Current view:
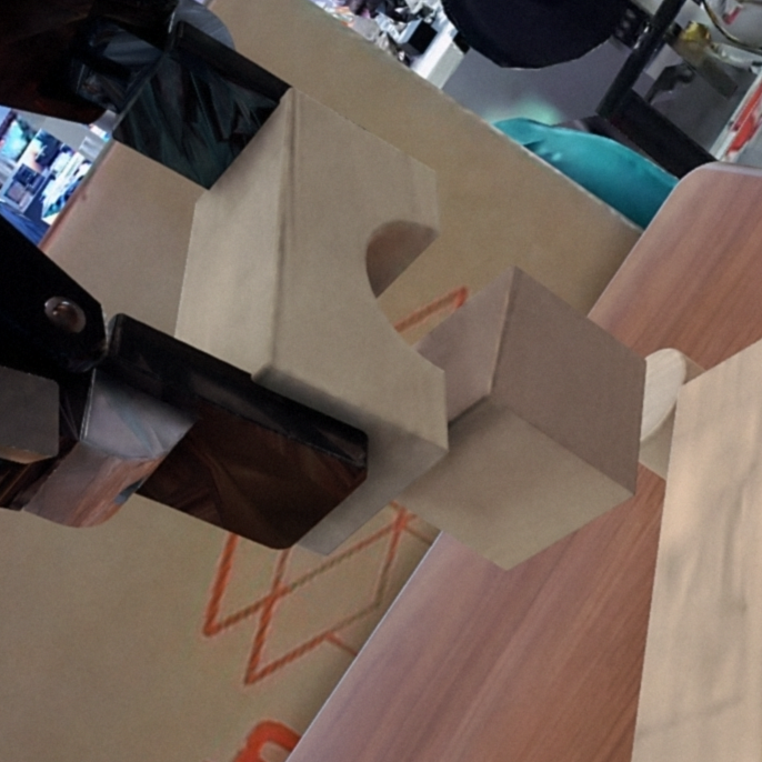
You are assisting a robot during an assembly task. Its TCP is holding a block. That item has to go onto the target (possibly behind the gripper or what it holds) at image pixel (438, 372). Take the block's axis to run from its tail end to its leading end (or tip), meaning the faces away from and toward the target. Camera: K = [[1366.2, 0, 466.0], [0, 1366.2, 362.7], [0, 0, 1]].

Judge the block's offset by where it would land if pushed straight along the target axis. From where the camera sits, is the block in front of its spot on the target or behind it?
behind
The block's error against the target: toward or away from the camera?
Away
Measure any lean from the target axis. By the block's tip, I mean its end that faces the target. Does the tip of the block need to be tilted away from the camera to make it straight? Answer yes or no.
no
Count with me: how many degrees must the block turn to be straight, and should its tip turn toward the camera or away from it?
7 degrees, toward the camera.
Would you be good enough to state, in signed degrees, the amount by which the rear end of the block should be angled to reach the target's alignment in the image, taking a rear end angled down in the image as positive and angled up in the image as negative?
-6°
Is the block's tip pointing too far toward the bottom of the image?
No
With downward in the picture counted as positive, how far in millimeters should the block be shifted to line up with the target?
-2.1 mm
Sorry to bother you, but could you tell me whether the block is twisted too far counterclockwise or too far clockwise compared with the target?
Counterclockwise
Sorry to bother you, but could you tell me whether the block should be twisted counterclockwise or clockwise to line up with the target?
Clockwise
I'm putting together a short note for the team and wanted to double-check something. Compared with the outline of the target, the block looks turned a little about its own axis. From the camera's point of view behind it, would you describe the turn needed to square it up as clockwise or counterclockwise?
Clockwise
